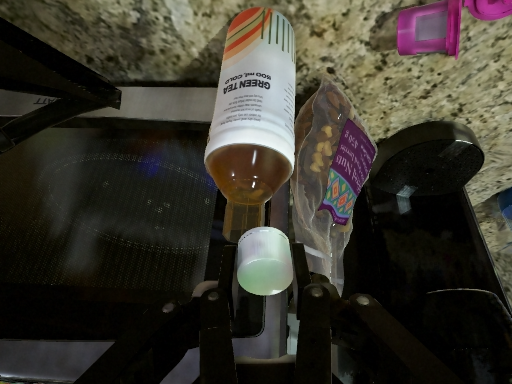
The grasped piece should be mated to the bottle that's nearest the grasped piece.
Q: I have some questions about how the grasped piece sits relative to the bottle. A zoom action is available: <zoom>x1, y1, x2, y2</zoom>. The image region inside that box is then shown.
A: <zoom>180, 200, 320, 340</zoom>
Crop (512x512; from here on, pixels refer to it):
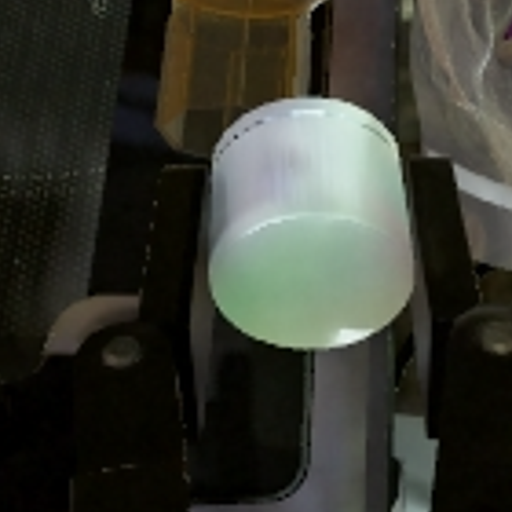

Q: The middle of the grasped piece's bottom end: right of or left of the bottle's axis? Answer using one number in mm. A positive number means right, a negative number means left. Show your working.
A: Leading end at [305, 167], bottle at [230, 134]
Gap along the axis ≈ 9.0 mm
Pushed straight on, it lands at [308, 115]
Its miss has a component of 75.8 px right
Scale that way ≈ 5.97 px/mm
Offset = 75.8 / 5.97 = 12.7 mm
Answer: 12.7

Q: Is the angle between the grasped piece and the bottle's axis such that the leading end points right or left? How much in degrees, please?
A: left, 2 degrees

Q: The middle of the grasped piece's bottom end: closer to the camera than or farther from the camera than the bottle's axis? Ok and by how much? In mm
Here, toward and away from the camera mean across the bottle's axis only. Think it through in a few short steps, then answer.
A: Leading end at [305, 167], bottle at [230, 134]
Gap along the axis ≈ 9.0 mm
Pushed straight on, it lands at [308, 115]
Its miss has a component of 24.6 px closer to the camera
Scale that way ≈ 2.47 px/mm
Offset = 24.6 / 2.47 = 10.0 mm
Answer: closer, 10.0 mm

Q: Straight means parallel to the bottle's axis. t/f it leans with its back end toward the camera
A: true

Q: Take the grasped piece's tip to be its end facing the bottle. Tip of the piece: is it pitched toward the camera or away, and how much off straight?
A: Away, 22°

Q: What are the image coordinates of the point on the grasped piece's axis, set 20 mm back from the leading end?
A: [306, 266]

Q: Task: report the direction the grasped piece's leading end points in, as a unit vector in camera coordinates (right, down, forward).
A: [0.01, -0.60, 0.80]

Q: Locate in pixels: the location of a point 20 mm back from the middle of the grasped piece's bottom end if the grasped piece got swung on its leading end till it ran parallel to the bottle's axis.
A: [298, 290]

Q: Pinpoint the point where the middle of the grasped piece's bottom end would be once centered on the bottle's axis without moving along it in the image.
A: [226, 184]
